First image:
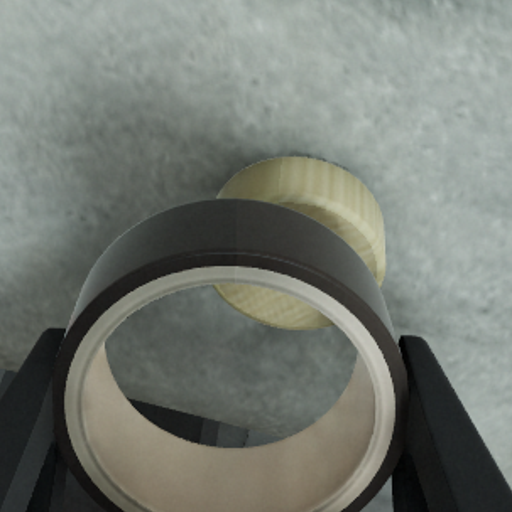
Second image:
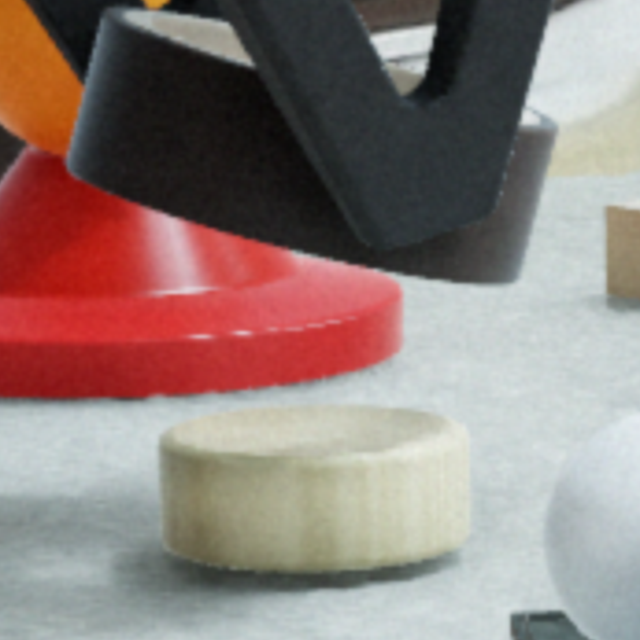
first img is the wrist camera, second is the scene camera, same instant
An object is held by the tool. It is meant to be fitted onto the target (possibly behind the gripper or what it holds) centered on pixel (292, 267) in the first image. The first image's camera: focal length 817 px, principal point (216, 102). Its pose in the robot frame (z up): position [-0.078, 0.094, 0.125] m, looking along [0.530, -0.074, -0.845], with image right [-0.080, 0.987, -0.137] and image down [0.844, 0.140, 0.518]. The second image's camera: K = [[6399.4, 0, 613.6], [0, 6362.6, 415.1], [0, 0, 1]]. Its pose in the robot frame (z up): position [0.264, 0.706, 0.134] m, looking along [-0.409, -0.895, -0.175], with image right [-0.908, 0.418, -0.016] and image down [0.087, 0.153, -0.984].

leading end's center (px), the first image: (230, 341)
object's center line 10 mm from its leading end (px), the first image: (229, 381)
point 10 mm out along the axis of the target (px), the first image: (289, 309)
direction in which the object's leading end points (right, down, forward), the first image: [0.03, -0.29, 0.96]
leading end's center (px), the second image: (292, 223)
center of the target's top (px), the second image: (313, 429)
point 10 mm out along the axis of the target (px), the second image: (311, 334)
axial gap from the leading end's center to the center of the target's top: 20.4 mm
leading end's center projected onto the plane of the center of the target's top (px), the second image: (297, 415)
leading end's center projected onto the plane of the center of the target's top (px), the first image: (245, 253)
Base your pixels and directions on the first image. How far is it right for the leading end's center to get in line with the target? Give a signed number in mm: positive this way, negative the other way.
8.6
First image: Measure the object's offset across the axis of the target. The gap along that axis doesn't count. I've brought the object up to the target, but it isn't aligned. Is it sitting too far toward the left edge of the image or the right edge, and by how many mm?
The left edge, 8.6 mm
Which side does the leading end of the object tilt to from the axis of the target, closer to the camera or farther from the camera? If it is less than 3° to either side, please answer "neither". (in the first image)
farther
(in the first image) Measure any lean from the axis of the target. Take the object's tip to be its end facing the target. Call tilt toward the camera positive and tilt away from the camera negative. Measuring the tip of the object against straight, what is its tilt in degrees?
-15°
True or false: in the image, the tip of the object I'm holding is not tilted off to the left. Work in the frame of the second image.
False
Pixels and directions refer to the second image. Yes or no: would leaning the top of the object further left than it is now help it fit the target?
yes
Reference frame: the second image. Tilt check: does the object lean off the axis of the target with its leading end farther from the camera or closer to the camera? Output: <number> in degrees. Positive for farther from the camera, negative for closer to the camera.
-1
